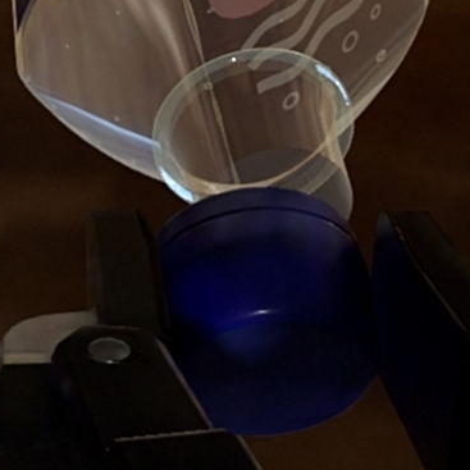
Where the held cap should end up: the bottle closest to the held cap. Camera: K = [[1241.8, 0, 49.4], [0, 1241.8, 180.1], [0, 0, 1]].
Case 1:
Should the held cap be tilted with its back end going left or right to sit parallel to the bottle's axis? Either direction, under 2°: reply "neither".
Right

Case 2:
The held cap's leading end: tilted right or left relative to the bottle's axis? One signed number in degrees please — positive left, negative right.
-4.6

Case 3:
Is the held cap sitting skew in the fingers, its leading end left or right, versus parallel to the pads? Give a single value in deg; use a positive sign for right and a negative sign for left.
-0.6

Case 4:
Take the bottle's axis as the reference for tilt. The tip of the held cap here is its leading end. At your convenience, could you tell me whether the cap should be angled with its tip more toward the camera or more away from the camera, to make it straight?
Away
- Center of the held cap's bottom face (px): [249, 255]
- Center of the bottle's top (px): [276, 209]
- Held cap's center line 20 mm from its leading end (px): [268, 370]
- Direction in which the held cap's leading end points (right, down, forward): [-0.01, -0.71, 0.70]
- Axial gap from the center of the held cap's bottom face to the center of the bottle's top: 8.1 mm
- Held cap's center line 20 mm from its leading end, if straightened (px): [277, 357]
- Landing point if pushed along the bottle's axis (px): [239, 219]
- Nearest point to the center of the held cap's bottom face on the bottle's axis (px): [288, 246]
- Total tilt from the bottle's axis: 7.8°
